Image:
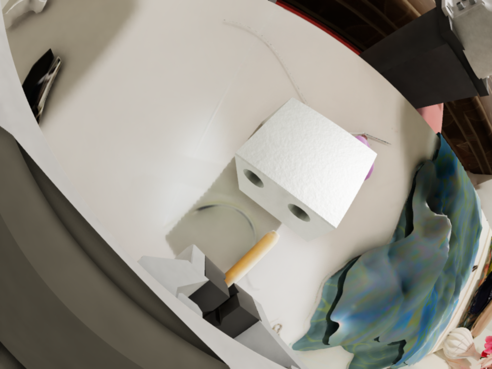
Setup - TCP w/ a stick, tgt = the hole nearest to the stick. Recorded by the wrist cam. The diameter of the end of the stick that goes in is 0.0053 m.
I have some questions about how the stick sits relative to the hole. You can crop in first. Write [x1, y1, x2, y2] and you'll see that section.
[210, 180, 330, 300]
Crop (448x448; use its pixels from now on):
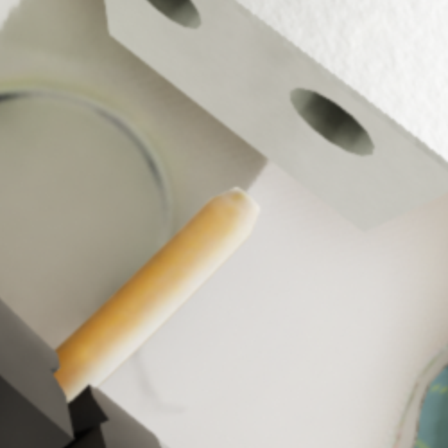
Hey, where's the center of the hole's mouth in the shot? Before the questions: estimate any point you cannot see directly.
(331, 122)
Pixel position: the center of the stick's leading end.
(247, 198)
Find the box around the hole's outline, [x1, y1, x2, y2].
[289, 88, 373, 155]
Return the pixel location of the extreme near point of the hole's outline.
(342, 108)
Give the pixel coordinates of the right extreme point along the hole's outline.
(372, 154)
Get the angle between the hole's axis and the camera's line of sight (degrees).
70.8°
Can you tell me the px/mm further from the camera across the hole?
3.5
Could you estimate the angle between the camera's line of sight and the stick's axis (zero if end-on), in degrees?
78.6°
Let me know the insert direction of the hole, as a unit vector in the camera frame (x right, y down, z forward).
[0.64, -0.71, 0.28]
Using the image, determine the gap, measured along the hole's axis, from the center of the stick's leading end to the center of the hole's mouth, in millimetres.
10 mm
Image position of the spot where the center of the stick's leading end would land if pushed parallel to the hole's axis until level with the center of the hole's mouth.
(312, 116)
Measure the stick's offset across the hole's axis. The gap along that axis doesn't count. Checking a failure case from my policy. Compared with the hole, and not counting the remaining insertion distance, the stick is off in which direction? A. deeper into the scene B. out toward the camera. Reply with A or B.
A
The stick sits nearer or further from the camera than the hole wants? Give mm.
Further, 2 mm.
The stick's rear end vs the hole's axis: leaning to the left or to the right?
left
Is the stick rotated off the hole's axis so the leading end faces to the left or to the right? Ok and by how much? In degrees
right, 5.3°
